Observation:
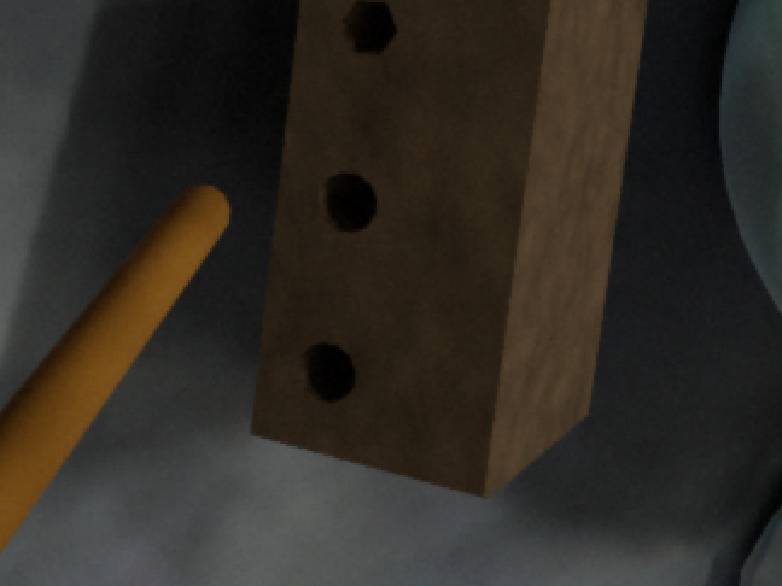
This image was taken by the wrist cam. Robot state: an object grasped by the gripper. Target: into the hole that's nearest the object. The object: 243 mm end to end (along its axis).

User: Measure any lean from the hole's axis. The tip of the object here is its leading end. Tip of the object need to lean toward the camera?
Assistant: Yes
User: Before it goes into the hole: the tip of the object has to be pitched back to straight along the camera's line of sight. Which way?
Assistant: Toward the lens
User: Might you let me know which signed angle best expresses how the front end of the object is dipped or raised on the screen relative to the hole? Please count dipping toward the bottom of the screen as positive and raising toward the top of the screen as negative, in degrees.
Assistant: -16°
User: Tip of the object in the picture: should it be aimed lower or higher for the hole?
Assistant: lower
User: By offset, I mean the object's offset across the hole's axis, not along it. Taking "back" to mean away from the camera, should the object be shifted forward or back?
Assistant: forward
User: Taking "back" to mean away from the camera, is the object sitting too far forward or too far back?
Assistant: too far back
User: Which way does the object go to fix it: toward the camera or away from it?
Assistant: Toward the camera, 3 mm.
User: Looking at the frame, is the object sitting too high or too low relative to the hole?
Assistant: Too high
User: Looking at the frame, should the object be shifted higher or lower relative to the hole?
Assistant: Lower
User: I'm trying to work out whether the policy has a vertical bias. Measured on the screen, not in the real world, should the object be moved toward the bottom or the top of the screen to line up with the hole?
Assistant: Bottom
